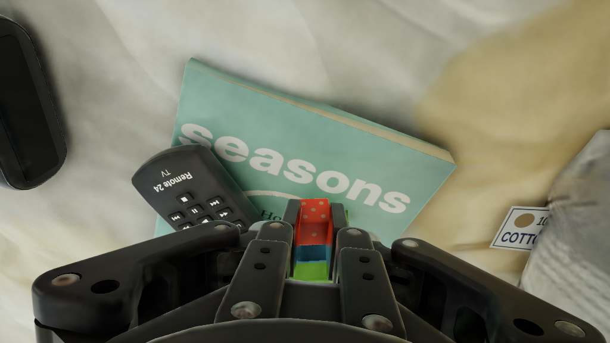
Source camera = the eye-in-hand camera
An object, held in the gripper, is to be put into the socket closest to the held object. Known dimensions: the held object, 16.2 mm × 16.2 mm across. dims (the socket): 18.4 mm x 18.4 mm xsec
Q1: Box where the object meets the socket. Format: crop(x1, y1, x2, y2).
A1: crop(270, 180, 370, 280)
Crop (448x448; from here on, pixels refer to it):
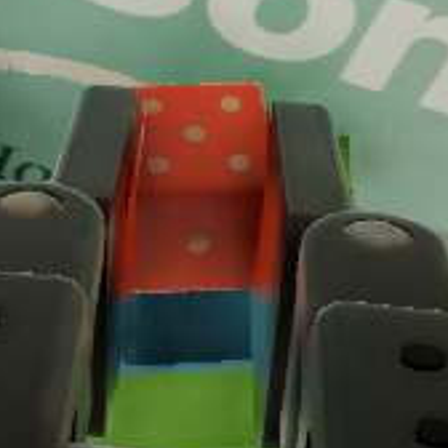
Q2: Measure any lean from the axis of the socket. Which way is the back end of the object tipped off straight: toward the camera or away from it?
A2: The back end is tipped away from the camera.
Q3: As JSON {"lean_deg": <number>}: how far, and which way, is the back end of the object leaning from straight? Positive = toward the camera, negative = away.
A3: {"lean_deg": -9}
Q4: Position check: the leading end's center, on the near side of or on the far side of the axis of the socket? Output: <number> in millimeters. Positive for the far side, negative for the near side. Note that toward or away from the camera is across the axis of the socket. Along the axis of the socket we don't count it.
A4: -3.4
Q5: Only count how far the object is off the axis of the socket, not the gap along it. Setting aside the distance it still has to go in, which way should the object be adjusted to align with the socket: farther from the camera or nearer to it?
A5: Farther
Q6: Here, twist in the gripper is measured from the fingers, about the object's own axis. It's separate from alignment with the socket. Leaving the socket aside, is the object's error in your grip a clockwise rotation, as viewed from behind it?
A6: No
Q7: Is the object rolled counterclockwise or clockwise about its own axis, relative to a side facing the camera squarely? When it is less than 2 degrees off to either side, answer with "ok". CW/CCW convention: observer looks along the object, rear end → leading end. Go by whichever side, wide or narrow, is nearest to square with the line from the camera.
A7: counterclockwise
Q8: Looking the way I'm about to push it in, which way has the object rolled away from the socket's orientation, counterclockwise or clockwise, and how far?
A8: Counterclockwise, 7°.
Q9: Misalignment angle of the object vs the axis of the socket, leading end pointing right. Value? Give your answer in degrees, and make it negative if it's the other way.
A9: -16
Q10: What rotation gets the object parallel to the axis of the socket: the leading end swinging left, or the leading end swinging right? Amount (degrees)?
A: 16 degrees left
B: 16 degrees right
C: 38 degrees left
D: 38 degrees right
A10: B
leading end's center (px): (187, 237)
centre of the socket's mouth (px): (197, 290)
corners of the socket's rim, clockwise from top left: (124, 227), (270, 217), (275, 358), (120, 367)
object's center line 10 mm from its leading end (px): (191, 174)
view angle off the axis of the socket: 27 degrees
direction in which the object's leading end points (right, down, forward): [-0.04, 0.77, 0.63]
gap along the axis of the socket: 19.6 mm
